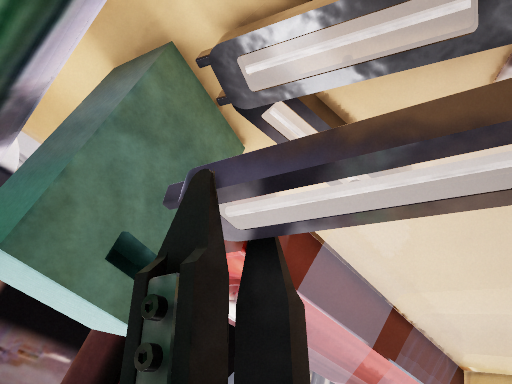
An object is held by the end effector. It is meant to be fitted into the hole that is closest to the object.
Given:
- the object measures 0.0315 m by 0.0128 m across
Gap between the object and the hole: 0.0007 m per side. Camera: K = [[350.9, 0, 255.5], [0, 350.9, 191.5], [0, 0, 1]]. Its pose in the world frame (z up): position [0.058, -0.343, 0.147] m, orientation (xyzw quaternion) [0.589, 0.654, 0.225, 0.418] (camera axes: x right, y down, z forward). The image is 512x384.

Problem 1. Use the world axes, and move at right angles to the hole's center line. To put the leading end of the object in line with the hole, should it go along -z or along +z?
+z
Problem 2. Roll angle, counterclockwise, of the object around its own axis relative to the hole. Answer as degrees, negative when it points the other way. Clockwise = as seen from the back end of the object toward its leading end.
7
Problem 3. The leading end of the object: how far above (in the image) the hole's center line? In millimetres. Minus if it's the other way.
20.5
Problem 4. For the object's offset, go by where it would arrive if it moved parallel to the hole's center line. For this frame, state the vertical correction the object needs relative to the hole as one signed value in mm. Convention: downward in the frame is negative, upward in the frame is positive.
-20.5 mm
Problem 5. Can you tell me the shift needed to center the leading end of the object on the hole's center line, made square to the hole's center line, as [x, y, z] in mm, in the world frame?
[12.8, 6.7, 15.1]
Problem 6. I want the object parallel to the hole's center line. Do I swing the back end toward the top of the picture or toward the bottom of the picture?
down
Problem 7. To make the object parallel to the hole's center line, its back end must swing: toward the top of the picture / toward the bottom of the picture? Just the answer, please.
down
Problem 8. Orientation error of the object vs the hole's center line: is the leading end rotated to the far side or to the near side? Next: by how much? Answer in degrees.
near side, 2 degrees
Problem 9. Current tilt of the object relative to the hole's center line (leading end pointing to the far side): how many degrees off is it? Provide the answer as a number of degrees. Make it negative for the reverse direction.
-2
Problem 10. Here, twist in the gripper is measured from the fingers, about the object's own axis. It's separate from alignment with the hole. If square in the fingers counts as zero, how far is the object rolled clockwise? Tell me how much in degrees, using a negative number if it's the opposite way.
8
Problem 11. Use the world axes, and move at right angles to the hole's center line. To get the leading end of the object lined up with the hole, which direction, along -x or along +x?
+x
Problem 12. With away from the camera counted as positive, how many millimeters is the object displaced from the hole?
-4.1 mm
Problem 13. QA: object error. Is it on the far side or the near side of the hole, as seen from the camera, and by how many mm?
Near side, 4.1 mm
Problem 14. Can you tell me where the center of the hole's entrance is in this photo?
(142, 264)
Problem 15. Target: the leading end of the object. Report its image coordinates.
(186, 211)
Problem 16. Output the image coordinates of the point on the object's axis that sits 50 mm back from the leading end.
(310, 186)
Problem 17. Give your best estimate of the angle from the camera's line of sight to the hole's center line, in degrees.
39 degrees
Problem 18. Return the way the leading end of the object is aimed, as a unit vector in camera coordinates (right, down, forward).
[-0.84, 0.18, 0.50]
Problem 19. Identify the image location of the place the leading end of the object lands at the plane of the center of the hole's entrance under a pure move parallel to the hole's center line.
(135, 215)
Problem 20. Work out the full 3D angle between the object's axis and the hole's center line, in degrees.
6 degrees
